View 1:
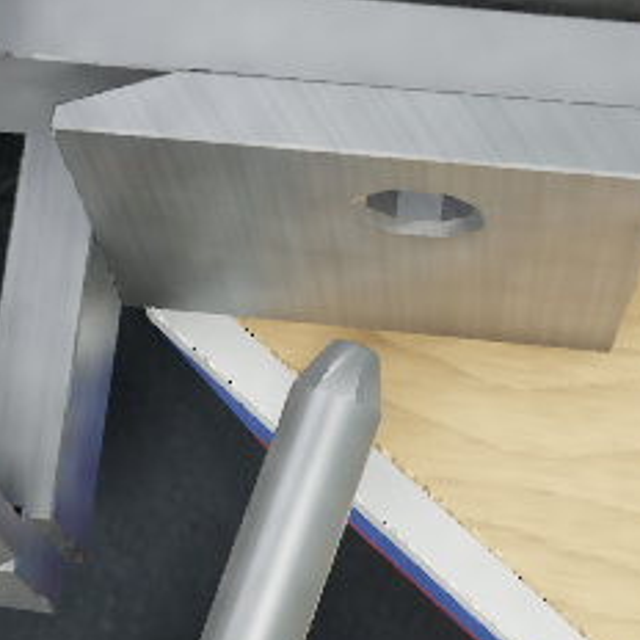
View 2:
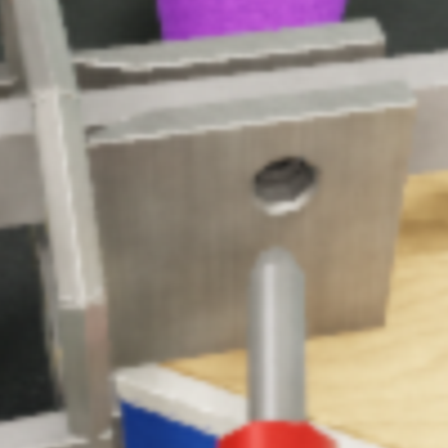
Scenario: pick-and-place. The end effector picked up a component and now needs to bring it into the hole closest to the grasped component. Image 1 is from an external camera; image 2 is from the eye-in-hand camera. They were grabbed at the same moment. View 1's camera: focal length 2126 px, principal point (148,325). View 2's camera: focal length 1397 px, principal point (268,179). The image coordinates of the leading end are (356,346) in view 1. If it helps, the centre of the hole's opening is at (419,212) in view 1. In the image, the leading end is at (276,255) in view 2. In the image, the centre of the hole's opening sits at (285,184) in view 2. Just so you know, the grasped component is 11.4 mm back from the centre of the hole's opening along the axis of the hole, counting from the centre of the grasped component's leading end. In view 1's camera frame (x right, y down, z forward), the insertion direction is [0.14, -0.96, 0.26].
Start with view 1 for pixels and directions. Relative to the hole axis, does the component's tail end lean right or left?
Left
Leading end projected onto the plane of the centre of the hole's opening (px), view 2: (258,203)
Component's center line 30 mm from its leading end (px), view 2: (277,430)
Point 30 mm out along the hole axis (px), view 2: (337,329)
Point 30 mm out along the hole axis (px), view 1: (380,561)
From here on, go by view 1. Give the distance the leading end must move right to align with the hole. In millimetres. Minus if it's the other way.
4
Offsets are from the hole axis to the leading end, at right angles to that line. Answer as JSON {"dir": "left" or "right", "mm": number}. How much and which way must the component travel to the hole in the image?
{"dir": "right", "mm": 4}
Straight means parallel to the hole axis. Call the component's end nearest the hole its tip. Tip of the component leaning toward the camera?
Yes
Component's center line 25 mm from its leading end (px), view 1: (258,624)
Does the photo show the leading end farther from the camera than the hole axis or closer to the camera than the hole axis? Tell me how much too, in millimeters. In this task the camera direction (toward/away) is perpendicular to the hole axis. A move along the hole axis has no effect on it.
Farther, 3 mm
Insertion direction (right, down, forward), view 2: [-0.23, -0.67, 0.71]
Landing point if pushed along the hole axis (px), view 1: (371,220)
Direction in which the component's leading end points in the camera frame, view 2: [0.00, -0.75, 0.66]
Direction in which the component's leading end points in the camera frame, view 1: [0.34, -0.93, 0.12]
